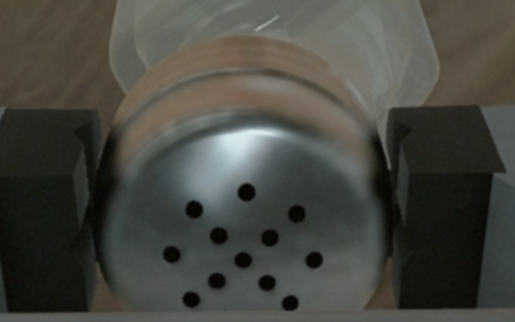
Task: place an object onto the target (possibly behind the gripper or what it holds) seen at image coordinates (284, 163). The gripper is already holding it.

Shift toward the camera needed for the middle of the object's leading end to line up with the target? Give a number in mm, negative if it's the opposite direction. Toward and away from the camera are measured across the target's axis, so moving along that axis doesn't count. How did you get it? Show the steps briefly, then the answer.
Leading end at (244,168), target at (284,163)
Gap along the axis ≈ 2.0 mm
Pushed straight on, it lands at (244,160)
Its miss has a component of 5.3 px toward the camera
Scale that way ≈ 7.22 px/mm
Offset = 5.3 / 7.22 = 0.7 mm
Final answer: -0.7

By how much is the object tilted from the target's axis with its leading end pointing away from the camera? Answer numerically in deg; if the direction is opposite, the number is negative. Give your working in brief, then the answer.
Leading end at (244,168)
20 mm back along its center line: (243,248)
If it were straight, that would be at (246,268)
The difference has a component of 19.8 px toward the camera
At about 8.19 px/mm, that's 19.8 / 8.19 = 2.4 mm
Its tail end leans asin(2.4 / 20) = 7° that way, so its leading end points away from the camera
Final answer: 7

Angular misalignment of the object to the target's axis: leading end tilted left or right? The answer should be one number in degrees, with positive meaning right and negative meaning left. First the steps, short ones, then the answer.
Leading end at (244,168)
20 mm back along its center line: (243,248)
If it were straight, that would be at (246,268)
The difference has a component of 1.5 px left
At about 9.96 px/mm, that's 1.5 / 9.96 = 0.2 mm
Its tail end leans asin(0.2 / 20) = 1° that way, so its leading end points right
Final answer: 1

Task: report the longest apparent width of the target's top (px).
248 px

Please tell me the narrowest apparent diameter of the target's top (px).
214 px

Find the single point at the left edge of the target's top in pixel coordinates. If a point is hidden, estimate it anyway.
(158,170)

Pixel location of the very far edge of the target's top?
(288,266)

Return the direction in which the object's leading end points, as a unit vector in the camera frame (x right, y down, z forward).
[-0.03, -0.37, 0.93]

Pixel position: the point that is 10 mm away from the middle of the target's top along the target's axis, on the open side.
(288,208)

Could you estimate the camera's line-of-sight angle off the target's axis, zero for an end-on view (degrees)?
30°
